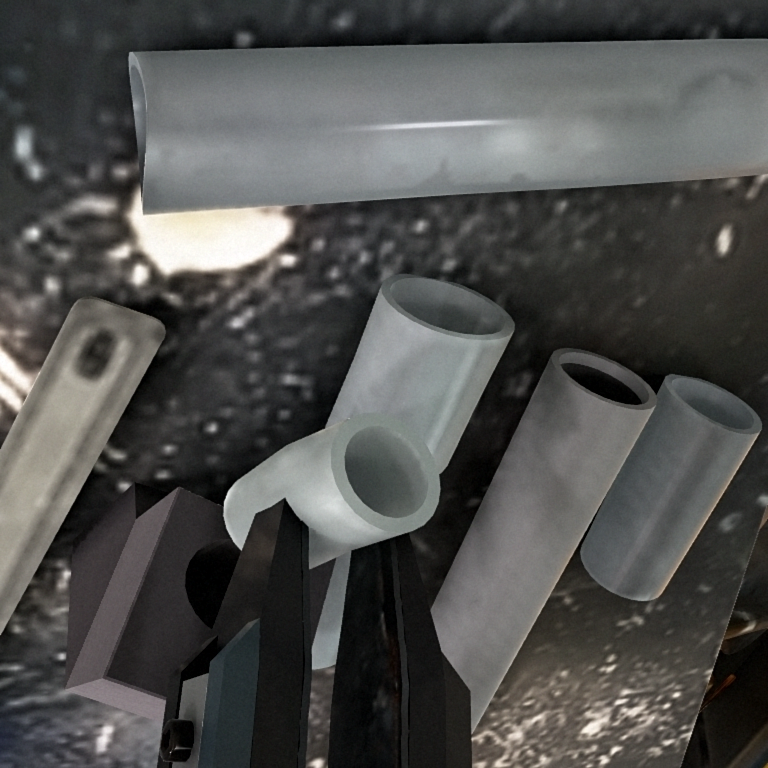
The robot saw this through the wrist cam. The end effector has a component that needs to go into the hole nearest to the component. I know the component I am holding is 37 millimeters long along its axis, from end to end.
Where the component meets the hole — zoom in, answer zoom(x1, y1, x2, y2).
zoom(100, 410, 420, 730)
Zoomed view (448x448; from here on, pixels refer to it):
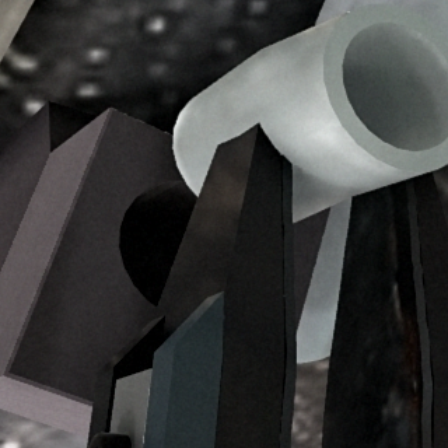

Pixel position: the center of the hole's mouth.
x=198, y=251

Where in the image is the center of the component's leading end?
x=250, y=156

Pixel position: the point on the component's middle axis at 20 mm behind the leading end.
x=325, y=121

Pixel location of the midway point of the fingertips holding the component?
x=328, y=75

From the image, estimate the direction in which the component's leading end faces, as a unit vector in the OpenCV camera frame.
[-0.52, 0.33, 0.79]

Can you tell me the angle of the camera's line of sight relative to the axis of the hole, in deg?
24

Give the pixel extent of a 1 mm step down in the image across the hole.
7.2

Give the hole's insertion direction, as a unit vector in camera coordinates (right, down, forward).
[-0.52, 0.35, 0.78]

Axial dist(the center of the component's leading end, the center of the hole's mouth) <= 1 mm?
No

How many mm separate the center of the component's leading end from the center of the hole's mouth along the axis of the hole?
21.8 mm

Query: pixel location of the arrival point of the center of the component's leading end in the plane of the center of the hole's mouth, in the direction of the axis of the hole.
x=185, y=190

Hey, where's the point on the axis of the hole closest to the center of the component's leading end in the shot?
x=266, y=223

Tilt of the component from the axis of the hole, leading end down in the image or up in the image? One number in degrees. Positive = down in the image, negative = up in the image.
-1

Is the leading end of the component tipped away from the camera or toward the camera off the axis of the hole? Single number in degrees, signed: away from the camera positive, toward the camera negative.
1

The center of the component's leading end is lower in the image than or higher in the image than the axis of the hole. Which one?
Higher
